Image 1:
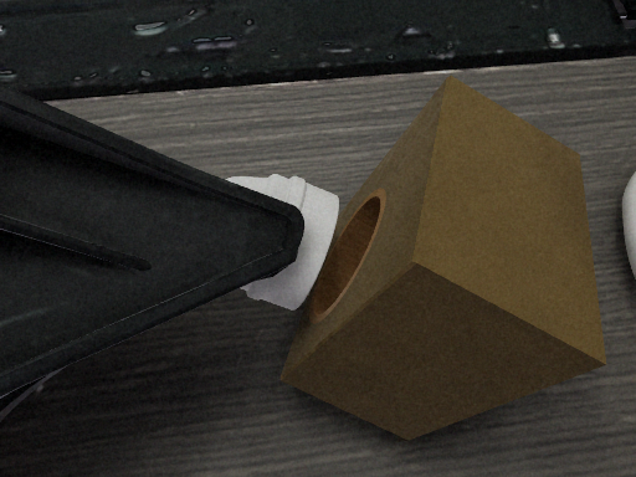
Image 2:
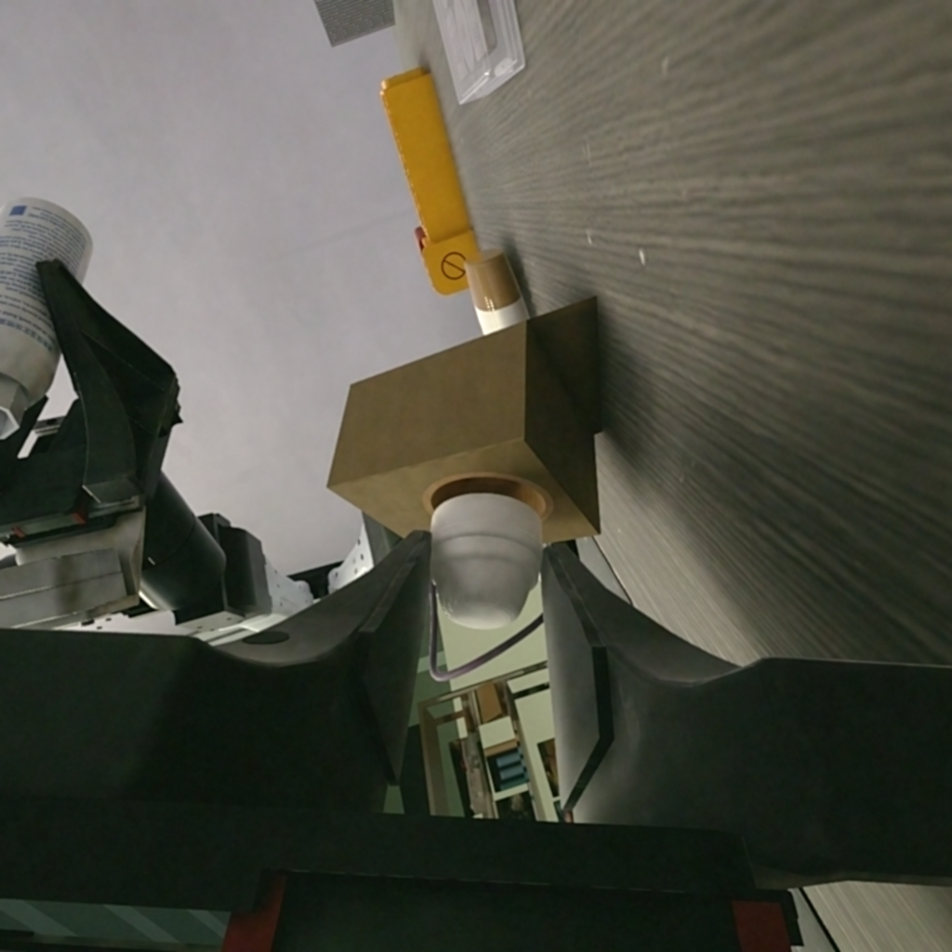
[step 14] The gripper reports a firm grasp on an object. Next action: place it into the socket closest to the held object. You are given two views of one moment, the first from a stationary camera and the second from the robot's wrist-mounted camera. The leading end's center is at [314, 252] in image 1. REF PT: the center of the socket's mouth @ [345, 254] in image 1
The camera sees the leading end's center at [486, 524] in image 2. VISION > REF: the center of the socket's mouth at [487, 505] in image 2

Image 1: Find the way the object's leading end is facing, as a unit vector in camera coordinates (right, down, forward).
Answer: [0.92, 0.36, 0.18]
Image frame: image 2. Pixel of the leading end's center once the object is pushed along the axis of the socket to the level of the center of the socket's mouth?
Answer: [487, 500]
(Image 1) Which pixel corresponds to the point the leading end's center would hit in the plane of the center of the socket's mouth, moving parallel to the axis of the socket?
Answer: [340, 265]
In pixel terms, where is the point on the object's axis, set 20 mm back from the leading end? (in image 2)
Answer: [483, 584]
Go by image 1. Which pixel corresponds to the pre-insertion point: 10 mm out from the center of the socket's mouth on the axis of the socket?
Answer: [313, 238]
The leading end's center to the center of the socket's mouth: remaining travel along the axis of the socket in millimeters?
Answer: 8 mm
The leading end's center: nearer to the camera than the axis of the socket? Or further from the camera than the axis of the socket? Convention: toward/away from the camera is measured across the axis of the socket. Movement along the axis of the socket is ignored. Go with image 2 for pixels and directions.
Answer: nearer
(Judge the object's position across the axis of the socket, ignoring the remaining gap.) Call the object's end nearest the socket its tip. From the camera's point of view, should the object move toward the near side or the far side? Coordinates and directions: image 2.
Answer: Toward the far side.
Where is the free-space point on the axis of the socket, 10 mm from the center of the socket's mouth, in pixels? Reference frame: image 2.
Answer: [486, 534]
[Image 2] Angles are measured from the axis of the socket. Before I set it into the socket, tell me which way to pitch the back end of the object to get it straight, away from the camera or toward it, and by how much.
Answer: Away from the camera by 6.7°
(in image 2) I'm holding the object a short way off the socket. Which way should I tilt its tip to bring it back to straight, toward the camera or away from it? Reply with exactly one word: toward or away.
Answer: toward
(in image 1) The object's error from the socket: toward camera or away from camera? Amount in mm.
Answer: Toward camera, 1 mm.
